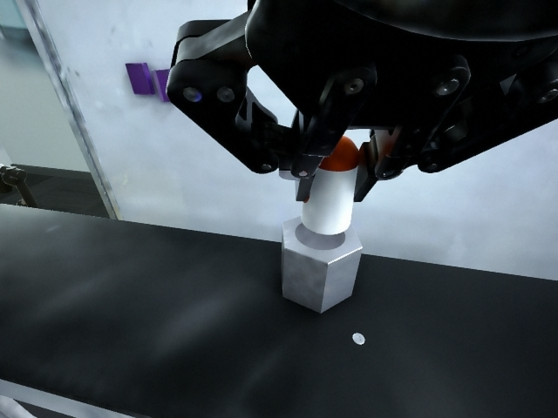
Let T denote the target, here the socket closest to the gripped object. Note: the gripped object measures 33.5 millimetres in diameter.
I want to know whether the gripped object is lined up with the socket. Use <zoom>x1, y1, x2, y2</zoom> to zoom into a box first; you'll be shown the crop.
<zoom>250, 120, 410, 280</zoom>
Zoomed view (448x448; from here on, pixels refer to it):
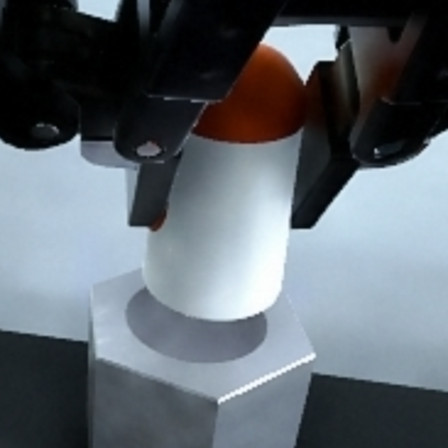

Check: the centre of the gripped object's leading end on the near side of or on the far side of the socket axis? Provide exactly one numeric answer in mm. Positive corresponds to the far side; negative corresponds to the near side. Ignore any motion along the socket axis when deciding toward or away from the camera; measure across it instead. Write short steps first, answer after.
Bottom at (210, 277), socket at (195, 317)
Gap along the axis ≈ 8.3 mm
Pushed straight in, it lands at (206, 304)
Its miss has a component of 13.8 px to the far side
Scale that way ≈ 2.35 px/mm
Offset = 13.8 / 2.35 = 5.9 mm
Answer: +5.9

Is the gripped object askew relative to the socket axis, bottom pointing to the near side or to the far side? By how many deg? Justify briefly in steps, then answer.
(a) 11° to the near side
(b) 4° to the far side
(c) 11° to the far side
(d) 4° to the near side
If it were straight, the gripped object would be seen about 57° from end-on
It's seen about 53° from end-on
Its top leans 57 - 53 = 4° to the near side, so its bottom points to the far side
Answer: b
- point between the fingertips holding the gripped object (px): (215, 191)
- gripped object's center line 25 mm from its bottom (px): (222, 190)
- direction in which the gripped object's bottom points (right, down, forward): [-0.01, 0.81, 0.59]
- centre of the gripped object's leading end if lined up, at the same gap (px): (199, 289)
